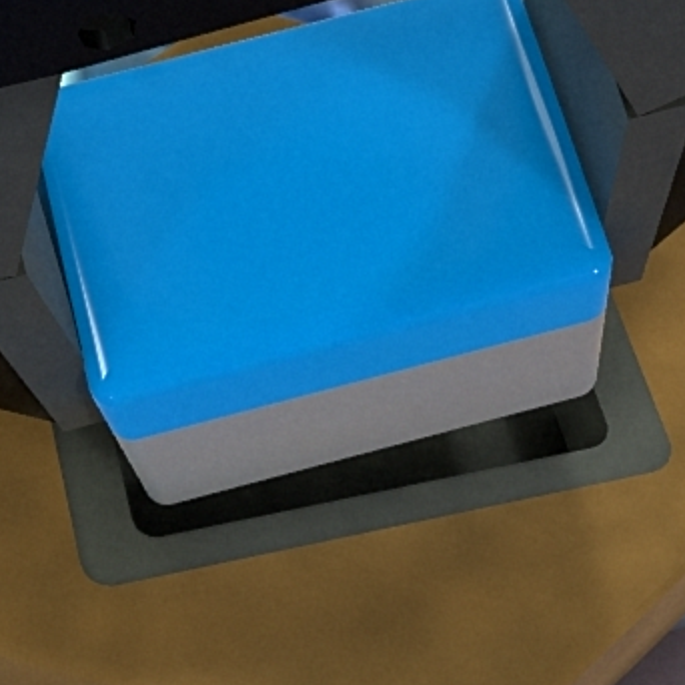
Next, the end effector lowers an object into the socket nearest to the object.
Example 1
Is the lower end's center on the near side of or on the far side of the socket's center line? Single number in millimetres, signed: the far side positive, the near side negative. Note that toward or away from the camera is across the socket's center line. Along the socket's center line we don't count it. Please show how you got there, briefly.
Lower end at (338, 313), socket at (338, 344)
Gap along the axis ≈ 5.6 mm
Pushed straight in, it lands at (337, 342)
Its miss has a component of 2.0 px to the far side
Scale that way ≈ 7.08 px/mm
Offset = 2.0 / 7.08 = 0.3 mm
=> 0.3
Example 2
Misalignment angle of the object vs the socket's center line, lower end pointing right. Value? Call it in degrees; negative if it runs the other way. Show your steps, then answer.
Lower end at (338, 313)
20 mm back along its center line: (319, 214)
If it were straight, that would be at (342, 194)
The difference has a component of 22.9 px left
At about 9.85 px/mm, that's 22.9 / 9.85 = 2.3 mm
Its rear end leans asin(2.3 / 20) = 7° that way, so its lower end points right
=> 7
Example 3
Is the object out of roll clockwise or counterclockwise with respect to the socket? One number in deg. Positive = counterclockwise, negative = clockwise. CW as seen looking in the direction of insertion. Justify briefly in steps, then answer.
Across its lower end, its midline runs from (120, 370) to (554, 256)
Matched to the socket, that would run from (120, 371) to (554, 255)
So it's rolled about 1° clockwise
=> -1
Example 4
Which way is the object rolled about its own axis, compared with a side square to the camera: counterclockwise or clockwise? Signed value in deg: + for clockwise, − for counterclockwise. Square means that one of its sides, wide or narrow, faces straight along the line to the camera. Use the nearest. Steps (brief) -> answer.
Across its lower end, its midline runs from (120, 370) to (554, 256)
Square to the camera, that would run from (117, 356) to (558, 270)
So it's rolled about 4° counterclockwise
=> -4
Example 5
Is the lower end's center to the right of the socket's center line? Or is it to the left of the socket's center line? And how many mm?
0.1 mm left
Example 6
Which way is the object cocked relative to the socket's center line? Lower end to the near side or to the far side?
far side
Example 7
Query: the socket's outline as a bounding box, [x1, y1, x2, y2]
[70, 172, 614, 541]
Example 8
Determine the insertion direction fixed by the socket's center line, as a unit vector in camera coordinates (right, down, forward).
[-0.07, 0.41, 0.91]
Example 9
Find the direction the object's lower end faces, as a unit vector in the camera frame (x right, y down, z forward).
[0.04, 0.30, 0.95]
